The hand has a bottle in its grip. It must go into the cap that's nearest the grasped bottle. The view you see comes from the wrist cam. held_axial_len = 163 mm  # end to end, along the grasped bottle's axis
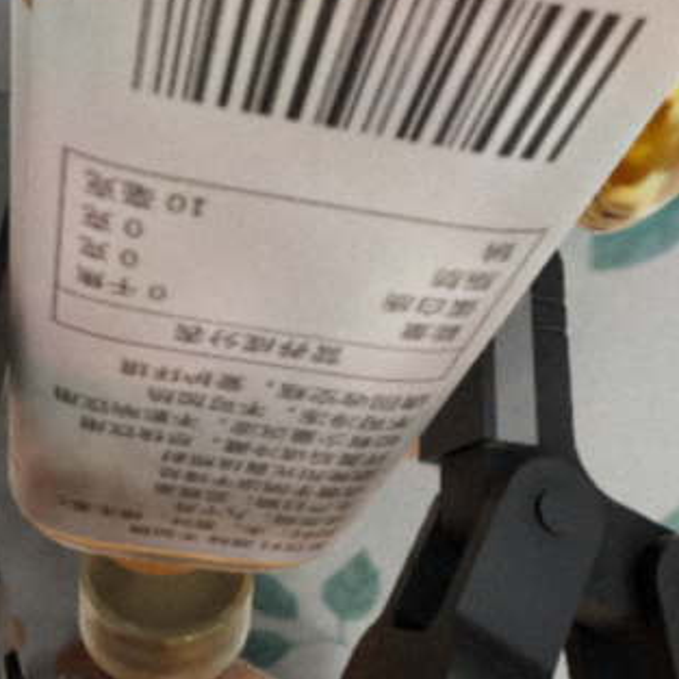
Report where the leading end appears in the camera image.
(161, 492)
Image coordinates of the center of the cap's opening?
(167, 563)
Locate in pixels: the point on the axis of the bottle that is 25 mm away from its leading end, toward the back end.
(177, 439)
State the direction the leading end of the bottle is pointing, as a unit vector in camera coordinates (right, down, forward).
[-0.18, 0.67, 0.72]
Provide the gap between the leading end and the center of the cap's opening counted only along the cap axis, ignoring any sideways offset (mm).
22
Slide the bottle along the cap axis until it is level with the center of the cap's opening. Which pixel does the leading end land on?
(158, 567)
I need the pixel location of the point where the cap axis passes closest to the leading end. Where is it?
(171, 489)
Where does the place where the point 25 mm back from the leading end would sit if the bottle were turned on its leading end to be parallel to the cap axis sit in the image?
(165, 398)
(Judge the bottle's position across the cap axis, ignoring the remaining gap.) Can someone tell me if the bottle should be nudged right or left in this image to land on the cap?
It should be nudged right.
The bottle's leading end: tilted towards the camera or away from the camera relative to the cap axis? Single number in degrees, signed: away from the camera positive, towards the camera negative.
24
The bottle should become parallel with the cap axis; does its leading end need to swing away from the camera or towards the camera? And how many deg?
24 deg towards
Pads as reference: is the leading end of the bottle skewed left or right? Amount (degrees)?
0 deg
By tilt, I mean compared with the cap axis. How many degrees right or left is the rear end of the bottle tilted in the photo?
6° right.
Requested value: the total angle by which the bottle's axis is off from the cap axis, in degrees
25
